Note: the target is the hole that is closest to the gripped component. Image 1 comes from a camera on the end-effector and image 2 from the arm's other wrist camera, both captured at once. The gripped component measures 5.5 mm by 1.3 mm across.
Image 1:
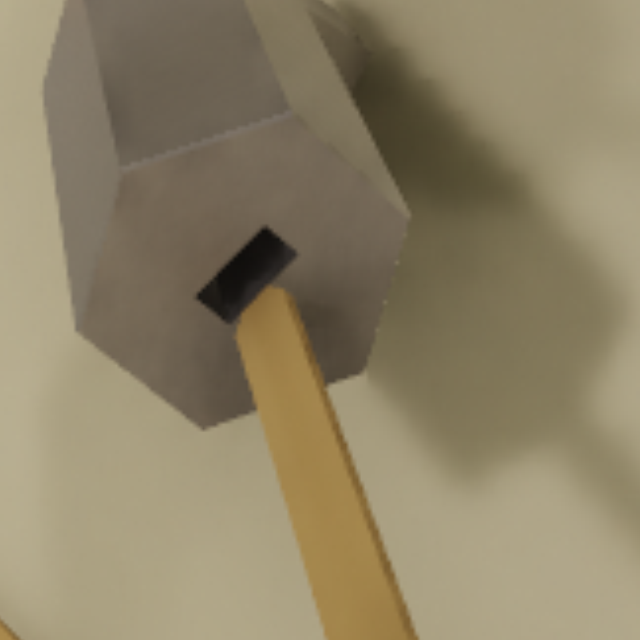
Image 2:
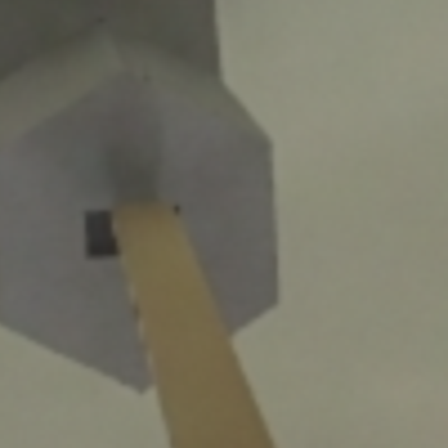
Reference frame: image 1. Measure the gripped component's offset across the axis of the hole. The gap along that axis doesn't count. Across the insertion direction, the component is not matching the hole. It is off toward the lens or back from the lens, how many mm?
Back from the lens, 2.2 mm.
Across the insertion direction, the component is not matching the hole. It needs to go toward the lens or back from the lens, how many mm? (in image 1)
Toward the lens, 2.2 mm.
